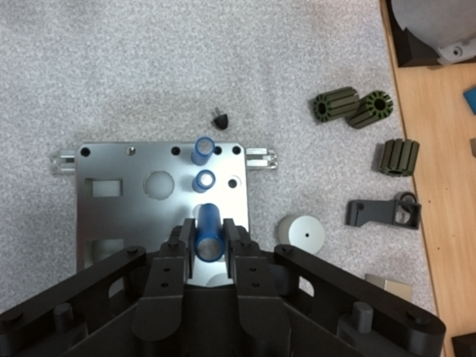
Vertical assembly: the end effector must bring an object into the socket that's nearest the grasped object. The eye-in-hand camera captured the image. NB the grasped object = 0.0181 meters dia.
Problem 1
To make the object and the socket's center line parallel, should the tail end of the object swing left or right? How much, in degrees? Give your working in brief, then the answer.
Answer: Leading end at (209,212)
50 mm back along its center line: (209,238)
If it were straight, that would be at (220,213)
The difference has a component of 10.2 px left
At about 1.59 px/mm, that's 10.2 / 1.59 = 6.4 mm
Its tail end leans asin(6.4 / 50) = 7° that way, so its leading end points right
Final answer: 7 degrees right
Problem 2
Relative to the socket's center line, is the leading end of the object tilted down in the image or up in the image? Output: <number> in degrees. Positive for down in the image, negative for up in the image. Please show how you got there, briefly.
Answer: Leading end at (209,212)
50 mm back along its center line: (209,238)
If it were straight, that would be at (220,213)
The difference has a component of 25.3 px down in the image
At about 1.62 px/mm, that's 25.3 / 1.62 = 15.6 mm
Its tail end leans asin(15.6 / 50) = 18° that way, so its leading end points up in the image
Final answer: -18
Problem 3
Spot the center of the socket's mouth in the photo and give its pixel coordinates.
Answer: (201,212)
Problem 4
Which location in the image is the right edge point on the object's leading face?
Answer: (220,213)
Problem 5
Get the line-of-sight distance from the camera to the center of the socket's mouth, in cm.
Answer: 26.1 cm
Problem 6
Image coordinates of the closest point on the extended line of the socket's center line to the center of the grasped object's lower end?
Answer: (209,213)
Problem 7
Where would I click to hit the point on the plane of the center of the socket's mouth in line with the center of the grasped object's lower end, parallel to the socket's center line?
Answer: (201,211)
